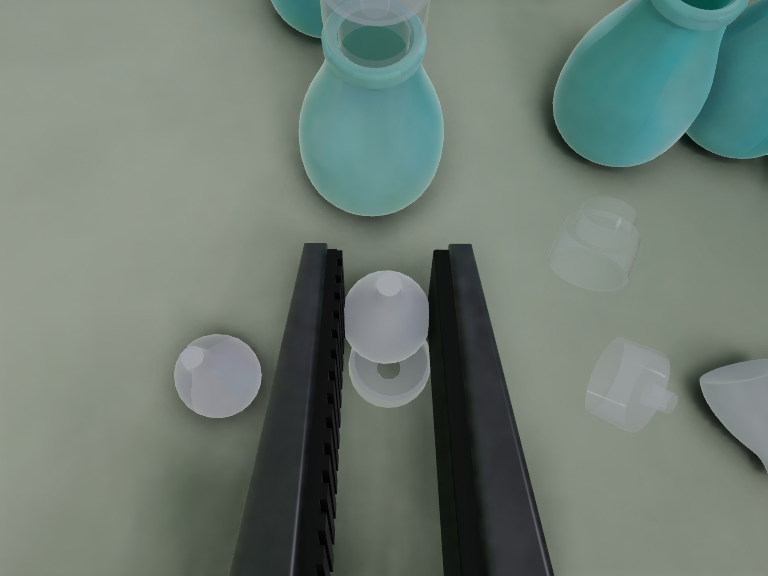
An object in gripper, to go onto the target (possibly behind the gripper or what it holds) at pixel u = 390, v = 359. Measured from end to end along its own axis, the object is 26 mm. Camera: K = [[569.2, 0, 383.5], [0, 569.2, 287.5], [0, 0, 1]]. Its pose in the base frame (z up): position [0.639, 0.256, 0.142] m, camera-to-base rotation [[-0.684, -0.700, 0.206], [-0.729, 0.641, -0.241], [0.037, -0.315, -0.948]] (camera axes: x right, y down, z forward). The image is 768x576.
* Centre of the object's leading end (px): (385, 321)
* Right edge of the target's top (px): (432, 359)
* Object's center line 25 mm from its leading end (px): (389, 285)
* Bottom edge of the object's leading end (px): (385, 364)
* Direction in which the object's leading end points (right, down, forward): [-0.02, 0.32, 0.95]
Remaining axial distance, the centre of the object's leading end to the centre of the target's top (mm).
Hard to tell from nearly end-on: probably 0 to 10 mm. A side view would settle it.
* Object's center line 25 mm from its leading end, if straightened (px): (391, 285)
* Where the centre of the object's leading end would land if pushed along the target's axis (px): (384, 328)
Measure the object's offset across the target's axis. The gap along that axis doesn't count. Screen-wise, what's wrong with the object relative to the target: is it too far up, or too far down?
It's too far up on the screen.
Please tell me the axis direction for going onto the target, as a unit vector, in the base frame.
[0.00, 0.00, -1.00]
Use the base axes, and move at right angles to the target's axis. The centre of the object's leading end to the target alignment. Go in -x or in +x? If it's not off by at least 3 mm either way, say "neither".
-x
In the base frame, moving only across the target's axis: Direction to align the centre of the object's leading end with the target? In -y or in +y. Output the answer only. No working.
+y
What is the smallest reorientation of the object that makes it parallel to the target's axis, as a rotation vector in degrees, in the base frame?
[1, -1, 0]
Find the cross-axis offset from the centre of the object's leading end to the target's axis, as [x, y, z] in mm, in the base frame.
[-6.3, 3.9, 0.0]
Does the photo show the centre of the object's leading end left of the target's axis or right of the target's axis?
Left
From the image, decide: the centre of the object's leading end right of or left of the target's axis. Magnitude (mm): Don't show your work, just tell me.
Left, 1.4 mm
